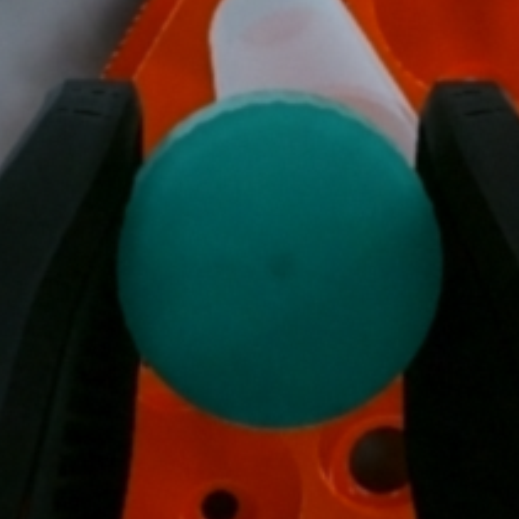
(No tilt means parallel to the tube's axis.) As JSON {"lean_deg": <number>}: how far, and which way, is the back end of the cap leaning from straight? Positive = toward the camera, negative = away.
{"lean_deg": 11}

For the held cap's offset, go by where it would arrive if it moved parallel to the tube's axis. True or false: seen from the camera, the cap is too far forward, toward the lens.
True

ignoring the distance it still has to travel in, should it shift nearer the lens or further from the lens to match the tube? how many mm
further from the lens, 2 mm

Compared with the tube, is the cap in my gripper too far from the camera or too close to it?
It's too close to the camera.

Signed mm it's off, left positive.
5 mm

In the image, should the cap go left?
No

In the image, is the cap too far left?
Yes
